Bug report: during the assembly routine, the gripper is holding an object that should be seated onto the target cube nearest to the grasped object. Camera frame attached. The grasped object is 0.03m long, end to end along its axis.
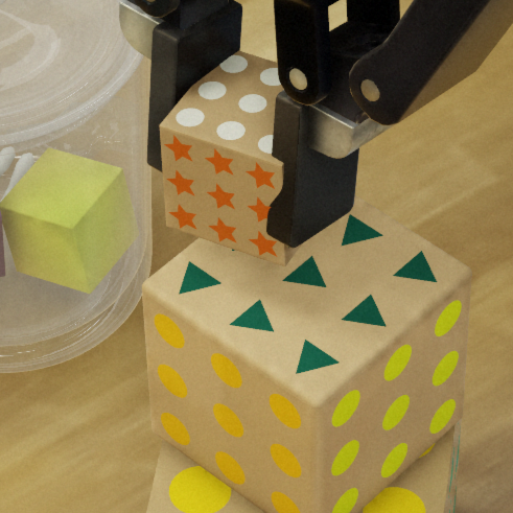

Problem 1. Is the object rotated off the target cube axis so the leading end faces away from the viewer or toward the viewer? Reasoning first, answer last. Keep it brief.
Leading end at (256, 206)
20 mm back along its center line: (253, 137)
If it were straight, that would be at (254, 142)
The difference has a component of 4.5 px away from the viewer
At about 3.31 px/mm, that's 4.5 / 3.31 = 1.4 mm
Its rear end leans asin(1.4 / 20) = 4° that way, so its leading end points toward the viewer
=> Toward
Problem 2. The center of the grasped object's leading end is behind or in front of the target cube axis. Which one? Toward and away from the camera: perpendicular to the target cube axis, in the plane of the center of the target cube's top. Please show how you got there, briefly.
Leading end at (256, 206), target cube at (307, 274)
Gap along the axis ≈ 21.7 mm
Pushed straight on, it lands at (257, 272)
Its miss has a component of 2.0 px away from the viewer
Scale that way ≈ 3.29 px/mm
Offset = 2.0 / 3.29 = 0.6 mm
=> Behind
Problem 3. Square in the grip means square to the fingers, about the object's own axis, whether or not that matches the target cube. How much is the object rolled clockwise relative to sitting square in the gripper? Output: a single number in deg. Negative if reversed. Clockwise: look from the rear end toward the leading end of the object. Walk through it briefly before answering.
Across its leading end, its midline runs from (197, 186) to (316, 226)
Square in the fingers, that would run from (206, 177) to (307, 236)
So it's rolled about 14° anticlockwise
=> -14
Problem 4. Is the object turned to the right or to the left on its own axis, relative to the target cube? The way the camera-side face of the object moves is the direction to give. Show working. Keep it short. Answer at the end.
Across its leading end, its midline runs from (197, 186) to (316, 226)
Matched to the target cube, that would run from (207, 177) to (306, 236)
So it's rolled about 15° to the right
=> Right
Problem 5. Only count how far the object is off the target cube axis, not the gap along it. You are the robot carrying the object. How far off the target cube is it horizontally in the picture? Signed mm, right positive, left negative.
-11.2 mm
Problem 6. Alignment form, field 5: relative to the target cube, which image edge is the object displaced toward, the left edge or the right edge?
Left edge
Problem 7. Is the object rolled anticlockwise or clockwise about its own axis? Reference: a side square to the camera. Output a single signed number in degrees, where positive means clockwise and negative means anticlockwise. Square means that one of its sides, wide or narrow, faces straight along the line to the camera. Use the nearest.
+29
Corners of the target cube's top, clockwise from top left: (139, 281), (298, 154), (474, 267), (317, 404)
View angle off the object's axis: 47°
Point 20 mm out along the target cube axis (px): (307, 213)
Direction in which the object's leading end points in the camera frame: [0.03, 0.71, 0.70]
